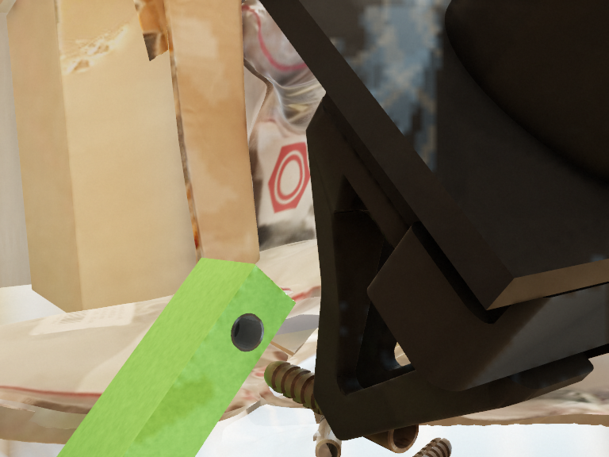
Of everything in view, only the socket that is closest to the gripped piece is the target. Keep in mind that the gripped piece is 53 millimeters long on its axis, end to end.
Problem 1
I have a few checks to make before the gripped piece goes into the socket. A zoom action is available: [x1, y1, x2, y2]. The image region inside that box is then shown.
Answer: [180, 287, 350, 457]
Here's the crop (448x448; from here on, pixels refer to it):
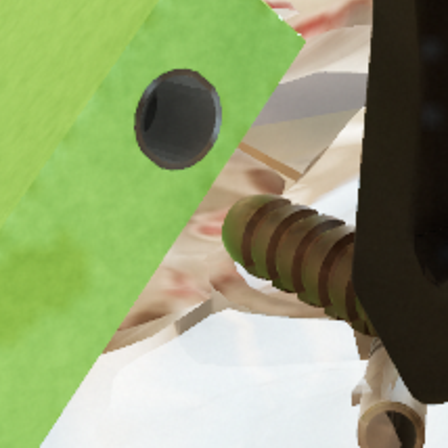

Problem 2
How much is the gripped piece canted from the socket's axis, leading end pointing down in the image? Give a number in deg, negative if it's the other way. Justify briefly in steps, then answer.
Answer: Leading end at [247, 226]
10 mm back along its center line: [302, 252]
If it were straight, that would be at [300, 244]
The difference has a component of 7.1 px down in the image
At about 9.82 px/mm, that's 7.1 / 9.82 = 0.7 mm
Its tail end leans asin(0.7 / 10) = 4° that way, so its leading end points up in the image
Final answer: -4

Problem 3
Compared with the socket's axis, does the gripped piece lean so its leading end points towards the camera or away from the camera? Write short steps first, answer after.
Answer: If it were straight, the gripped piece would be seen about 35° from end-on
It's seen about 39° from end-on
Its tail end leans 39 - 35 = 4° away from the camera, so its leading end points towards the camera
Final answer: Towards

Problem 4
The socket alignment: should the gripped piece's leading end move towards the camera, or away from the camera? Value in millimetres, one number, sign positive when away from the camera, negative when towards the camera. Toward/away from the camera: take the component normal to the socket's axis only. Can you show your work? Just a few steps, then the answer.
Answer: Leading end at [247, 226], socket at [178, 119]
Gap along the axis ≈ 13.6 mm
Pushed straight in, it lands at [182, 205]
Its miss has a component of 27.8 px away from the camera
Scale that way ≈ 7.47 px/mm
Offset = 27.8 / 7.47 = 3.7 mm
Final answer: -3.7
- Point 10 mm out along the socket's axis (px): [226, 131]
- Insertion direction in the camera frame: [-0.58, -0.03, 0.82]
